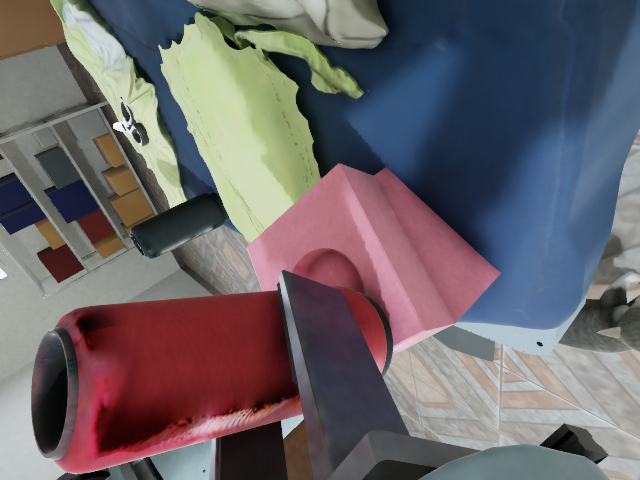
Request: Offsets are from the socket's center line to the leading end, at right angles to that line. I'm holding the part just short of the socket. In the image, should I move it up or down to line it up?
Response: up
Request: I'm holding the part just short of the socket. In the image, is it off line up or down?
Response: down
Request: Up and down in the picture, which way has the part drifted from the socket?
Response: Down
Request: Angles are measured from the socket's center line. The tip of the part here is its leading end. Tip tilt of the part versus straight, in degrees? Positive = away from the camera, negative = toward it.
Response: -1.5°
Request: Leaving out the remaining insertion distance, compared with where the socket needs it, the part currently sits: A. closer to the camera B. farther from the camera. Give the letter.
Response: A
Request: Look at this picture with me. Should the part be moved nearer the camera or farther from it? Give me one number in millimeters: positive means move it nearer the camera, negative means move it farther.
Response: -17.7 mm
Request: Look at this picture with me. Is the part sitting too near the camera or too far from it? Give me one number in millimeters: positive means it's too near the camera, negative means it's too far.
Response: +17.7 mm
